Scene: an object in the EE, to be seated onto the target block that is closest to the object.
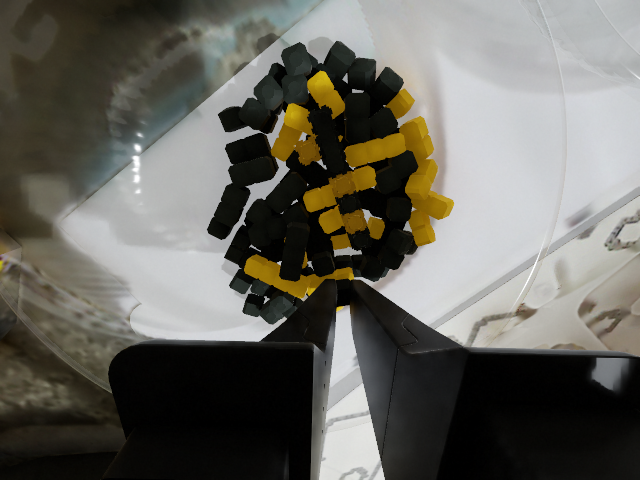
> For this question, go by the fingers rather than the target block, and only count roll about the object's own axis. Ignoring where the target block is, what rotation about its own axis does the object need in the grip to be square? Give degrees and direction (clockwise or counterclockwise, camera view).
12° clockwise

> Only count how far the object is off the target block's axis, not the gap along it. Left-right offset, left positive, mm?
-4.7 mm

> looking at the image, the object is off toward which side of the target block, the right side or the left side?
the right side

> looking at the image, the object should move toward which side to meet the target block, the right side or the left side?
the left side

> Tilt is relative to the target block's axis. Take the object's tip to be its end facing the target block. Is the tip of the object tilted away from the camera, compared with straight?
No
